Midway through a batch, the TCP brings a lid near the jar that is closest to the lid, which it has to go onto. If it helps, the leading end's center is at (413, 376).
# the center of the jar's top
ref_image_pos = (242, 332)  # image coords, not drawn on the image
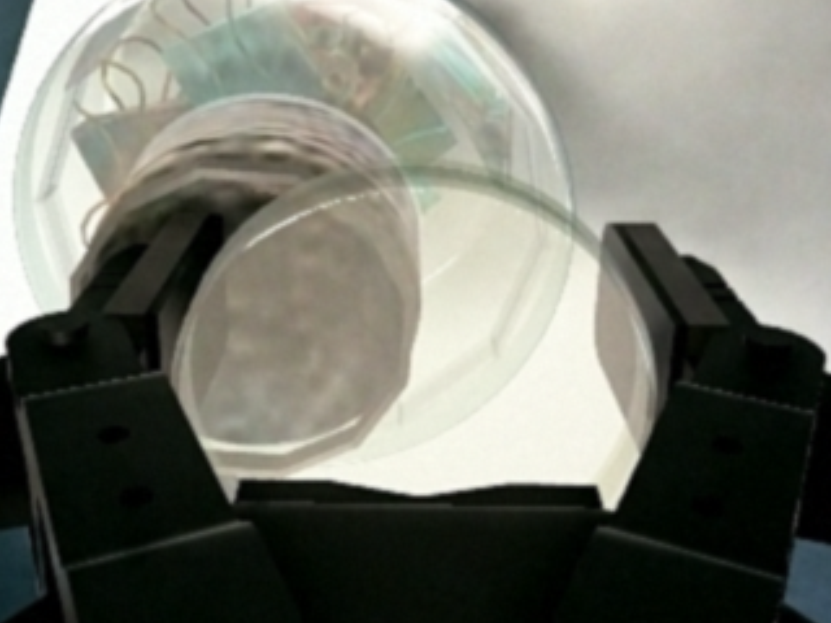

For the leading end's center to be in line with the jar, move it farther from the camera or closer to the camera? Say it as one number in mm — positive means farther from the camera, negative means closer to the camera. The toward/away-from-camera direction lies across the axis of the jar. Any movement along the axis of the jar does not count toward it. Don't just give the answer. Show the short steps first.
Leading end at (413, 376), jar at (242, 332)
Gap along the axis ≈ 22.6 mm
Pushed straight on, it lands at (413, 298)
Its miss has a component of 58.2 px closer to the camera
Scale that way ≈ 6.06 px/mm
Offset = 58.2 / 6.06 = 9.6 mm
Answer: 9.6

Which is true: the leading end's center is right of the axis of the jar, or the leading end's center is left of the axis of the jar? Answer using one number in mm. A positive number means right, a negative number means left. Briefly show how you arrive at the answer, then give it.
Leading end at (413, 376), jar at (242, 332)
Gap along the axis ≈ 22.6 mm
Pushed straight on, it lands at (413, 298)
Its miss has a component of 162.8 px right
Scale that way ≈ 6.76 px/mm
Offset = 162.8 / 6.76 = 24.1 mm
Answer: 24.1

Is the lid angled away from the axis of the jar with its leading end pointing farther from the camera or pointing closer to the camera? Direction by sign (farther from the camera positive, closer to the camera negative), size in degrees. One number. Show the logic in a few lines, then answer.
Leading end at (413, 376)
10 mm back along its center line: (414, 419)
If it were straight, that would be at (414, 418)
The difference has a component of 0.4 px farther from the camera
At about 7.36 px/mm, that's 0.4 / 7.36 = 0.1 mm
Its rear end leans asin(0.1 / 10) = 1° that way, so its leading end points closer to the camera
Answer: -1

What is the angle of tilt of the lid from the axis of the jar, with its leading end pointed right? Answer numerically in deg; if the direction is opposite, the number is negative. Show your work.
Leading end at (413, 376)
10 mm back along its center line: (414, 419)
If it were straight, that would be at (414, 418)
The difference has a component of 0.1 px right
At about 8.42 px/mm, that's 0.1 / 8.42 = 0.0 mm
Its rear end leans asin(0.0 / 10) = 0° that way
Answer: 0
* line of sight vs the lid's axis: 30°
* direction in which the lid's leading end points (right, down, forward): [-0.01, -0.35, 0.94]
